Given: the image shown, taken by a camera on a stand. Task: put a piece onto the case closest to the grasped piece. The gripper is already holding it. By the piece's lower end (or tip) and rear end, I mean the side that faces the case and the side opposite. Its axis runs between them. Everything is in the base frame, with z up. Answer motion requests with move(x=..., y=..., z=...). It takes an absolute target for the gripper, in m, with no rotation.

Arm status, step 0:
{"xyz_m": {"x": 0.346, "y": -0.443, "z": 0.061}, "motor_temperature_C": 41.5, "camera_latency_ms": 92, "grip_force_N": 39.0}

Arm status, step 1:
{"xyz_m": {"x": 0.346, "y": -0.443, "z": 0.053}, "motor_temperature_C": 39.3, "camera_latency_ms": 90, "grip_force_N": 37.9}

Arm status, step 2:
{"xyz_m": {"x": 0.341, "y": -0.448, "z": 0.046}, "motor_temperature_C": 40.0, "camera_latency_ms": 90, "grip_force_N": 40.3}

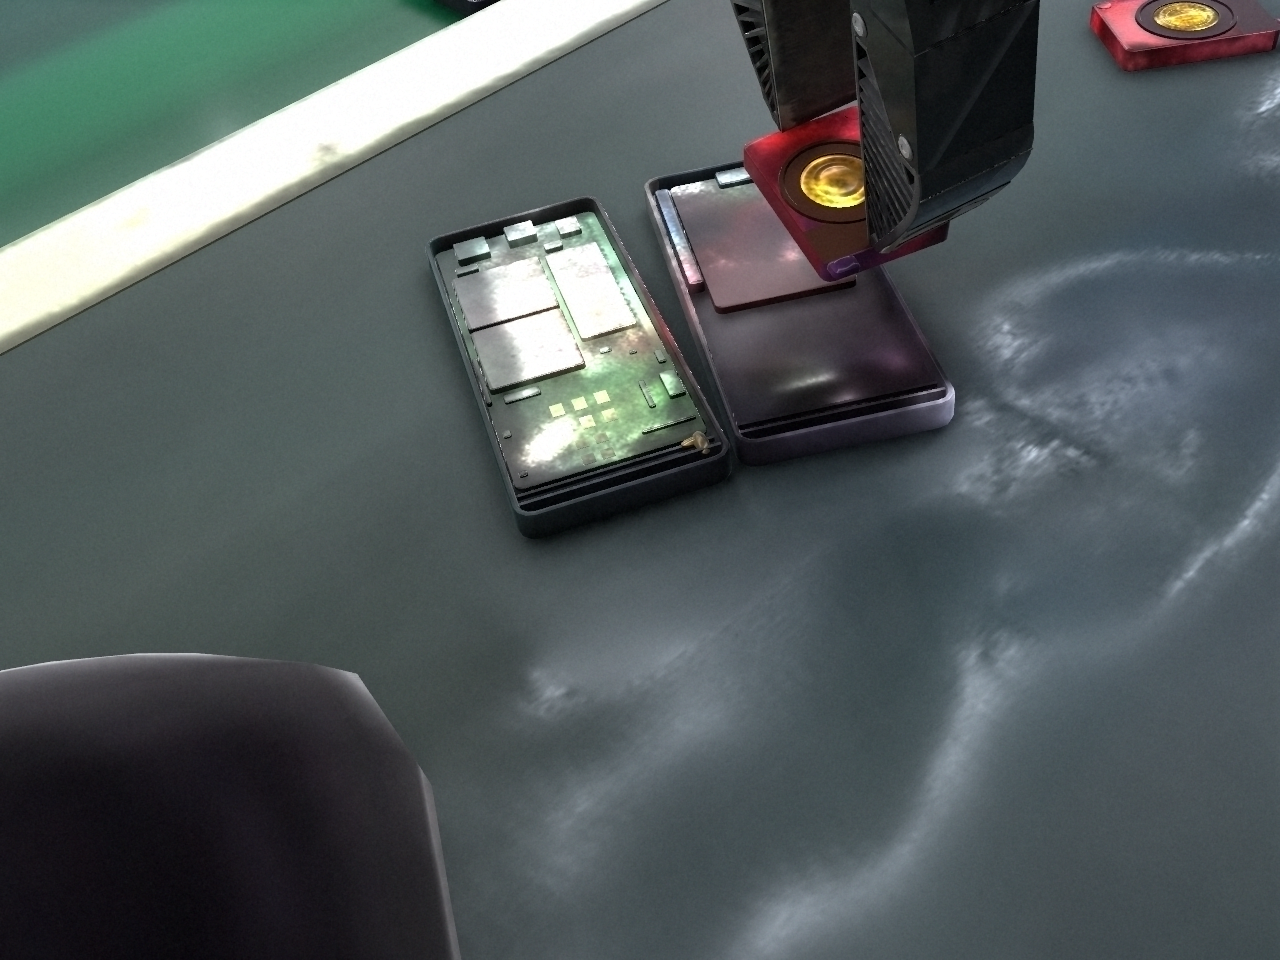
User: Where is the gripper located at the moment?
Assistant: {"x": 0.341, "y": -0.448, "z": 0.046}
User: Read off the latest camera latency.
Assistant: 90 ms
